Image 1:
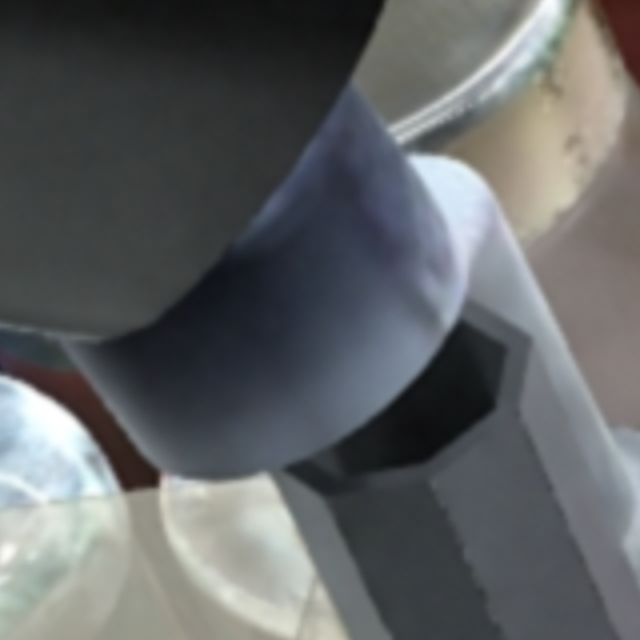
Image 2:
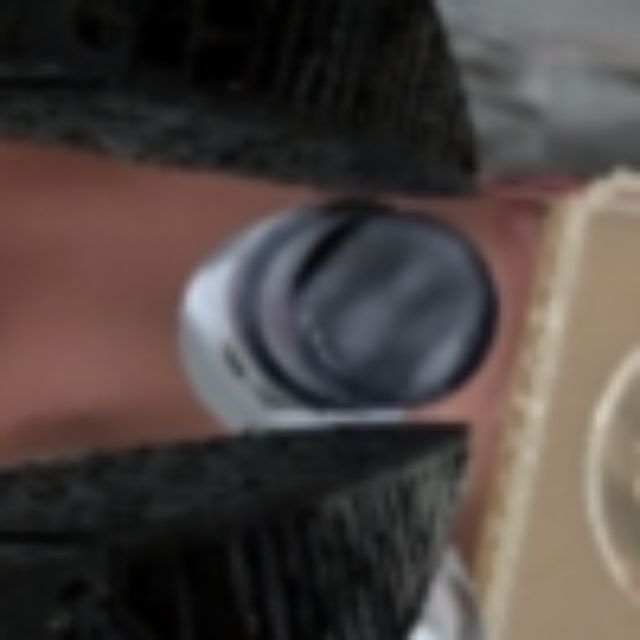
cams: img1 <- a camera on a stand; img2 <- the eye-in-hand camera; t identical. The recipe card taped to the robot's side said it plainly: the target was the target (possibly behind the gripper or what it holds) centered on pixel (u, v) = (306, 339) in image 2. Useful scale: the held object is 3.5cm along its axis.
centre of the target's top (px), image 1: (396, 396)
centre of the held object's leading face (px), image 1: (299, 340)
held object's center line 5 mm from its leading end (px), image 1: (253, 276)
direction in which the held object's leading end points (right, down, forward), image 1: [0.46, 0.70, 0.54]
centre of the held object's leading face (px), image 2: (332, 304)
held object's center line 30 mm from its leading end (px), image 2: (389, 310)
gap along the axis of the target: 8 mm
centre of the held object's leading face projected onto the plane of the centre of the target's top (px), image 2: (332, 304)
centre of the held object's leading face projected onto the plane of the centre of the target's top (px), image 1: (350, 450)
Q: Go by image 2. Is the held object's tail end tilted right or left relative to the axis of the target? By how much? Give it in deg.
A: right, 9°
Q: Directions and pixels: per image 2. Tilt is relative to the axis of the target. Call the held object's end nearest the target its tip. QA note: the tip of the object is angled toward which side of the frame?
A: Left
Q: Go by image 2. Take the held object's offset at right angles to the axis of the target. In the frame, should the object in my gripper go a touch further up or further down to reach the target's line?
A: down
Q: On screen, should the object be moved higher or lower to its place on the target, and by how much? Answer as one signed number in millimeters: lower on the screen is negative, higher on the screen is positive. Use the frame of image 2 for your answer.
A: -4 mm
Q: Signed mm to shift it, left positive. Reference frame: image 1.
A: -4 mm
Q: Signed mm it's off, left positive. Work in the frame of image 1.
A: 4 mm
